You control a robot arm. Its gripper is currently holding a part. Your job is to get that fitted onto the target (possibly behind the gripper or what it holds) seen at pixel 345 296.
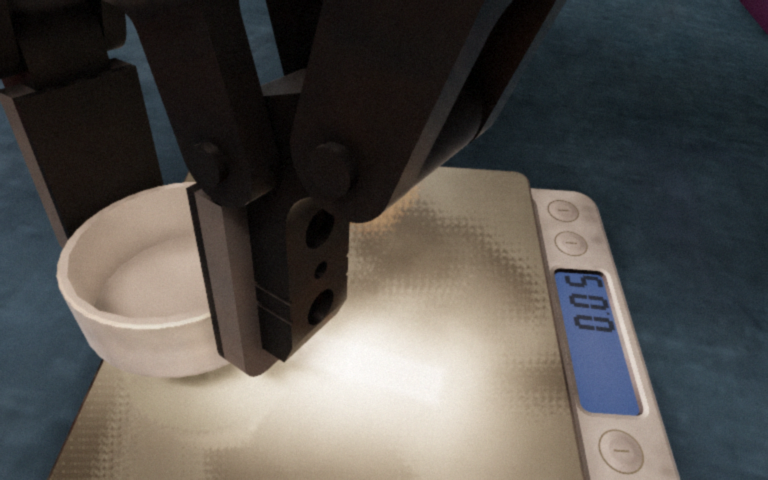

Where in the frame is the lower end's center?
(192, 299)
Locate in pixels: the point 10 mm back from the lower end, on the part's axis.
(181, 264)
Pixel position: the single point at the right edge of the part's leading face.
(290, 280)
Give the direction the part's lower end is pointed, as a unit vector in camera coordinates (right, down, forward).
[-0.03, 0.75, 0.66]
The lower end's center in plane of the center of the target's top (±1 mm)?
No
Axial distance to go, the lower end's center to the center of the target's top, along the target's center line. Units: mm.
9 mm
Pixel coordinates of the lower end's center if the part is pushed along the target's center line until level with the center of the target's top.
(202, 323)
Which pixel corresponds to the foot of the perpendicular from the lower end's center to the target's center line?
(344, 271)
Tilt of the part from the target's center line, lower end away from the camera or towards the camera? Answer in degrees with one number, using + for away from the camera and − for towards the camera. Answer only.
-7
